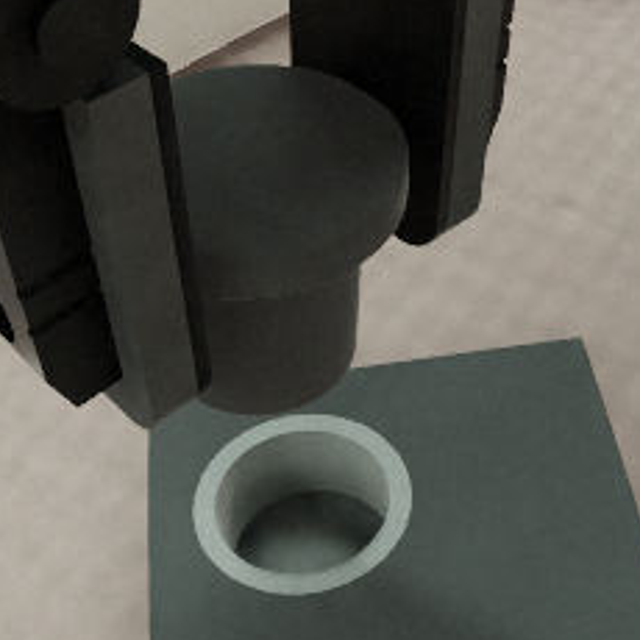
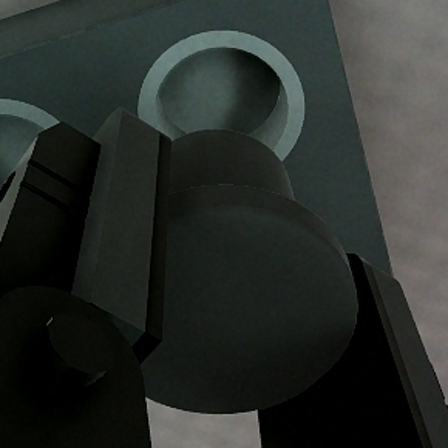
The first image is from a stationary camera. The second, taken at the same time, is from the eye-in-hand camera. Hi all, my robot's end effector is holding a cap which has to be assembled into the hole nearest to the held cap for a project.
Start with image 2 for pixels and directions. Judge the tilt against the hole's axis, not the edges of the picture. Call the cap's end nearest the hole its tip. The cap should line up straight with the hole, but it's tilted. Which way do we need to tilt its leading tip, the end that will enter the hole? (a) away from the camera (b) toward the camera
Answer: a

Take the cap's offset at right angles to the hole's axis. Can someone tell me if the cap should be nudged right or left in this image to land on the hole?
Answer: It should be nudged right.

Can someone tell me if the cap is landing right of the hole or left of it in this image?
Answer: It's landing left of it.

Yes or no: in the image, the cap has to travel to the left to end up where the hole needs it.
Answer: No
